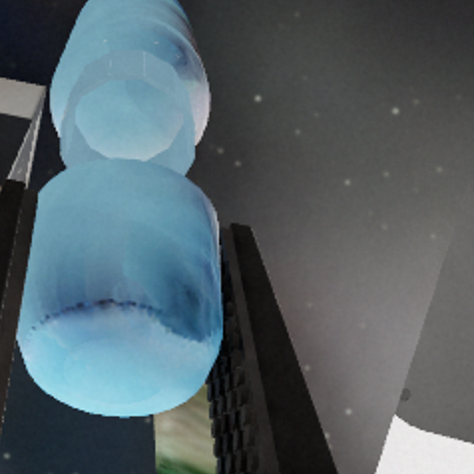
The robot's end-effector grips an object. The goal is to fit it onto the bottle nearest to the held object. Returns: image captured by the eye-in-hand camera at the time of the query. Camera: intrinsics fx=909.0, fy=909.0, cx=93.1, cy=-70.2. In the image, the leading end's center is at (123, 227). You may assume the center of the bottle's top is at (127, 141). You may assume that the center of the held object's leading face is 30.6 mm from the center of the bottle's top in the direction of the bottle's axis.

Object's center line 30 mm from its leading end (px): (115, 359)
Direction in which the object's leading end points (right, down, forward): [0.08, -0.50, 0.86]
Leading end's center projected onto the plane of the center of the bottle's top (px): (126, 176)
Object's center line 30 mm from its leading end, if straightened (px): (120, 296)
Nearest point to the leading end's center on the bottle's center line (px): (125, 186)
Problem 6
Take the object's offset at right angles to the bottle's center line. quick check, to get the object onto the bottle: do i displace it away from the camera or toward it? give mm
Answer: toward the camera, 8.7 mm
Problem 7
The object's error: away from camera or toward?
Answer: Away from the camera.
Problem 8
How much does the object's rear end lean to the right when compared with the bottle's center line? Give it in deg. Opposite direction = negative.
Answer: -1
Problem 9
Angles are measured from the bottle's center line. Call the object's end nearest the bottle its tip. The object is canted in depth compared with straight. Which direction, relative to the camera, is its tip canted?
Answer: Toward the camera
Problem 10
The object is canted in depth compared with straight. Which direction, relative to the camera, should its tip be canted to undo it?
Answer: Away from the camera
